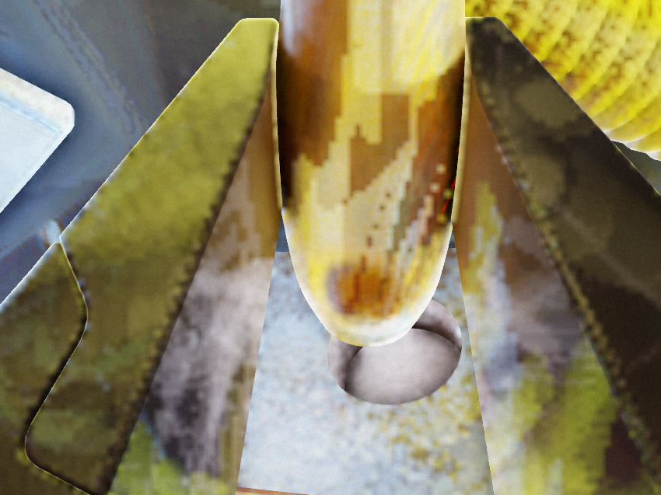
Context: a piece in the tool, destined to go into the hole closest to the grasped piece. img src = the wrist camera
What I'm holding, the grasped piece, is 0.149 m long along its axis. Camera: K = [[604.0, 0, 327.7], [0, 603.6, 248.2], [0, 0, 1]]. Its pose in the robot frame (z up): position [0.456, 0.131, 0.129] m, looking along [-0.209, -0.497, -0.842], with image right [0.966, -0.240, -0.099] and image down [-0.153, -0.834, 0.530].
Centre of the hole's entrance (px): [392, 345]
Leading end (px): [370, 321]
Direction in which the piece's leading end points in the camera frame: [0.05, 0.78, 0.62]
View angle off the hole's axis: 31 deg
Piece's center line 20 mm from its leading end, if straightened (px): [335, 233]
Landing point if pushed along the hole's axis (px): [390, 373]

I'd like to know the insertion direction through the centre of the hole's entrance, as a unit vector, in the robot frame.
[0.00, -0.94, -0.33]

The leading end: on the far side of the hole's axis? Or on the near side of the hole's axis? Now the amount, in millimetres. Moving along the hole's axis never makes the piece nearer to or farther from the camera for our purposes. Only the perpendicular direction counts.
Near side, 5 mm

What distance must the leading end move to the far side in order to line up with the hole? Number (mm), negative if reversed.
5

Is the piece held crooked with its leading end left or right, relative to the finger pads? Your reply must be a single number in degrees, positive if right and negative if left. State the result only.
2

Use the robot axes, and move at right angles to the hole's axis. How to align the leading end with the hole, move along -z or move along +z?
-z

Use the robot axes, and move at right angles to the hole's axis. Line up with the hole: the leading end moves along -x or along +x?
+x

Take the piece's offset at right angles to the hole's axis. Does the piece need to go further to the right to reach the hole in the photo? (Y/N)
Y

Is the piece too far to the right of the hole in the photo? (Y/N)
N

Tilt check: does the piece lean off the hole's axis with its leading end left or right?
Left

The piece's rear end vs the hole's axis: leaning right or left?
Right

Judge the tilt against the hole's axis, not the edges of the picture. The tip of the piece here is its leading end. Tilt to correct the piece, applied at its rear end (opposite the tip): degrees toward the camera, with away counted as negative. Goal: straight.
9°

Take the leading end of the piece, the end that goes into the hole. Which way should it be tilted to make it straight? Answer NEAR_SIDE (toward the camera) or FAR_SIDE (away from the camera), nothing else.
FAR_SIDE
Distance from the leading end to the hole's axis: 5 mm
